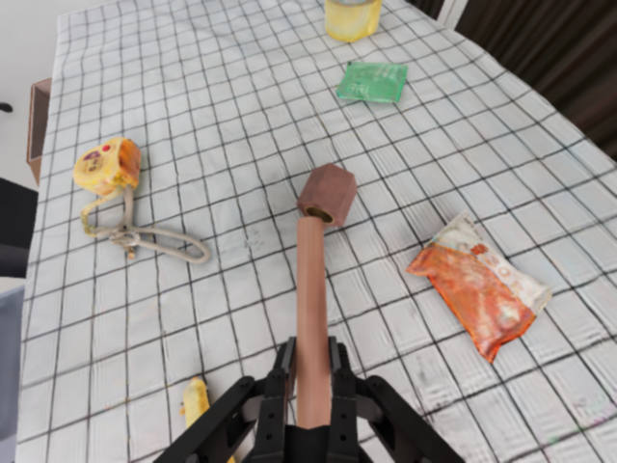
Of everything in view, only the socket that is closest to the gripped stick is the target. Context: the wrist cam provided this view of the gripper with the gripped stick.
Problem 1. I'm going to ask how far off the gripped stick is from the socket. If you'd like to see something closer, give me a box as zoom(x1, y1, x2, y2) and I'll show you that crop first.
zoom(210, 140, 370, 300)
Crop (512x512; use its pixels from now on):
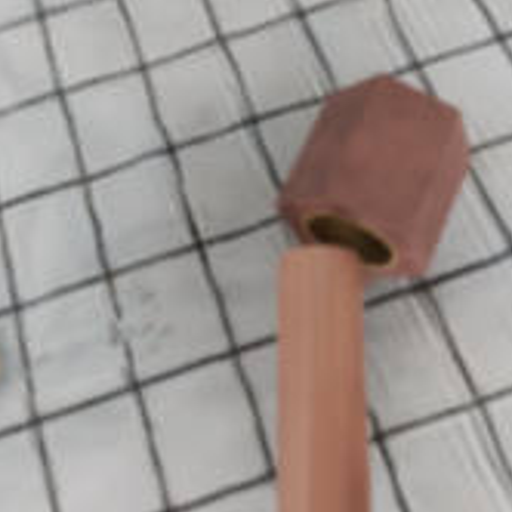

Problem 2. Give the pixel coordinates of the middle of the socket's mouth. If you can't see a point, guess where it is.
(349, 241)

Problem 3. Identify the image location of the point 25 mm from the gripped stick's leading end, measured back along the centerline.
(320, 337)

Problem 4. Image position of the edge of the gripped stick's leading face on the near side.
(324, 242)

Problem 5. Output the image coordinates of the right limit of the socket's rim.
(391, 260)

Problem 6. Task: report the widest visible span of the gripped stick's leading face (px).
84

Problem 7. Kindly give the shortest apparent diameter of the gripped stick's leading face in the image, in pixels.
31

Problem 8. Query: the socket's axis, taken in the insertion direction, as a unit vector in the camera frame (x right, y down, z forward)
[0.40, -0.87, 0.29]

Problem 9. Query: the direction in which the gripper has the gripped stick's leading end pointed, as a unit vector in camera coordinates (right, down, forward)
[-0.02, -0.95, 0.32]

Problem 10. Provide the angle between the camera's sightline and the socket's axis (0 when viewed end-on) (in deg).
67.9

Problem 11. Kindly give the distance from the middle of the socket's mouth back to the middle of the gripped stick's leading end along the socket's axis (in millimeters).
8

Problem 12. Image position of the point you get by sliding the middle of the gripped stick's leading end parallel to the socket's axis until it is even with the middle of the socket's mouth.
(329, 237)

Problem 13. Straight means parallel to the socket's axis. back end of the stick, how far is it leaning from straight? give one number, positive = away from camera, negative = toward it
-4.2°

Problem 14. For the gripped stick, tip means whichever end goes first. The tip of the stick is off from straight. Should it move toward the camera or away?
toward

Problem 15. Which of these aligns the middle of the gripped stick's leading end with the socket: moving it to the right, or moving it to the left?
right

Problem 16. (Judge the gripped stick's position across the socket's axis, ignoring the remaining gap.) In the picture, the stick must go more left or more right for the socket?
More right

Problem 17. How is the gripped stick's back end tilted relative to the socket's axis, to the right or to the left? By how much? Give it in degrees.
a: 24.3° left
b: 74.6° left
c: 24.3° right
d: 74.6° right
c

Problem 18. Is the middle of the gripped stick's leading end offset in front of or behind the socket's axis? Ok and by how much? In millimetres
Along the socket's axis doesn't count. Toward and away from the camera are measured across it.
Can't tell exactly from this view: probably between 1 mm behind and 12 mm behind. A closer look or another angle would help.

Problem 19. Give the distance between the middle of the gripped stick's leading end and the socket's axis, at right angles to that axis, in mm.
7
